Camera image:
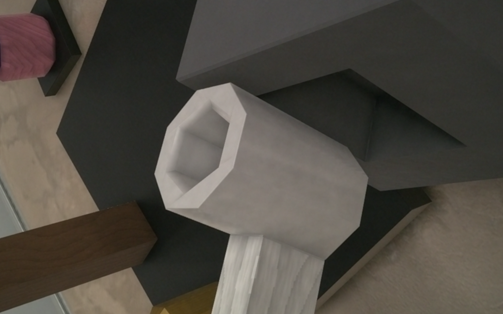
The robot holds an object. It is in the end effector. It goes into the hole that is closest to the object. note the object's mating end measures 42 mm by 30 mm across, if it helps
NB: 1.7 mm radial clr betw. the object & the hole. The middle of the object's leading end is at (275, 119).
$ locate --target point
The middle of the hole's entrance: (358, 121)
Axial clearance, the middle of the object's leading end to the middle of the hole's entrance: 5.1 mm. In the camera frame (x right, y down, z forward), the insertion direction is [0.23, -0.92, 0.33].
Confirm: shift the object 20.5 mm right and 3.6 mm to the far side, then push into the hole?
Not yet. Tilt the object's tail end 3 deg to the near side, pivoting on its leading end. Then make that move, and push it straight in.

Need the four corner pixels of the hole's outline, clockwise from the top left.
(250, 97), (350, 68), (468, 146), (365, 162)

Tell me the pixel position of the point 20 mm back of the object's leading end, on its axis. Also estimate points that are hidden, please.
(257, 195)

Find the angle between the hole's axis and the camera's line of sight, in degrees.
66

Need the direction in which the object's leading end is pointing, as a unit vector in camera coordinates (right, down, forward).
[0.24, -0.93, 0.27]

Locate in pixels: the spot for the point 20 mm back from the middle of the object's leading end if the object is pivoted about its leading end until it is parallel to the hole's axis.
(259, 194)

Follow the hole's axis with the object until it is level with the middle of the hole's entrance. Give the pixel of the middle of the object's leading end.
(279, 101)
